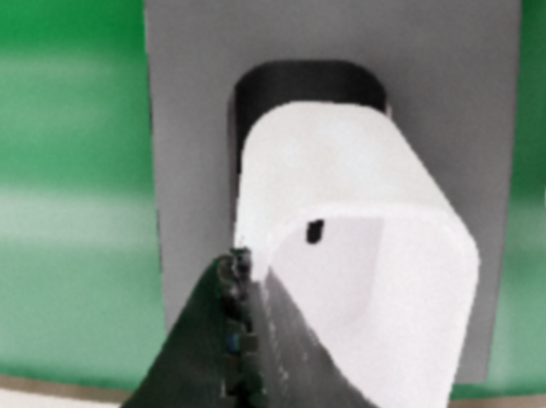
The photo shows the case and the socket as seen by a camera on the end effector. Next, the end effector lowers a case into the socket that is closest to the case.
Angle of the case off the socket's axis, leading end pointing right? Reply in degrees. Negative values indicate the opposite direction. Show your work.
Leading end at (314, 226)
30 mm back along its center line: (339, 318)
If it were straight, that would be at (309, 323)
The difference has a component of 29.6 px right
At about 7.44 px/mm, that's 29.6 / 7.44 = 4.0 mm
Its tail end leans asin(4.0 / 30) = 8° that way, so its leading end points left
=> -8

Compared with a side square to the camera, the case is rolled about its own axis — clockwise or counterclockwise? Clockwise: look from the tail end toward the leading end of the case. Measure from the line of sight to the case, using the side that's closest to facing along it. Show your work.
Across its leading end, its midline runs from (236, 221) to (391, 229)
Square to the camera, that would run from (238, 245) to (390, 204)
So it's rolled about 20° clockwise
=> clockwise

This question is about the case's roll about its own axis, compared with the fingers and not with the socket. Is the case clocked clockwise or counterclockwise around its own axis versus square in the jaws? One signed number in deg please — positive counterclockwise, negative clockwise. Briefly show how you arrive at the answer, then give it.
Across its leading end, its midline runs from (236, 221) to (391, 229)
Square in the fingers, that would run from (235, 229) to (392, 221)
So it's rolled about 7° clockwise
=> -7

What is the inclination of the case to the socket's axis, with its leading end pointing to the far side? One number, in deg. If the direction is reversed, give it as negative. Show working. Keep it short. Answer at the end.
If it were straight, the case would be seen about 27° from end-on
It's seen about 26° from end-on
Its tail end leans 27 - 26 = 1° to the near side, so its leading end points to the far side
=> +1

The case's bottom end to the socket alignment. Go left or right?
left

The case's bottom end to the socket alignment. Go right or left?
left

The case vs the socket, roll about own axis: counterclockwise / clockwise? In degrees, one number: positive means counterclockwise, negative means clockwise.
-7

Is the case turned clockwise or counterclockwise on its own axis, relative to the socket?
clockwise

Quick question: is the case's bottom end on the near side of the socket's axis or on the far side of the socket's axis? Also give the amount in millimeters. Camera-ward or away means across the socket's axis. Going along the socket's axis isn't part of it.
far side, 5.7 mm

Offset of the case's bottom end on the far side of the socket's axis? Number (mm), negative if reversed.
+5.7

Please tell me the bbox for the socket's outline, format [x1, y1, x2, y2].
[226, 59, 390, 298]

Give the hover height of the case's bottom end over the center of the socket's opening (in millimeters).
3.6 mm

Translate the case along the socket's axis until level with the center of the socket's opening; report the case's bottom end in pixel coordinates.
(315, 216)
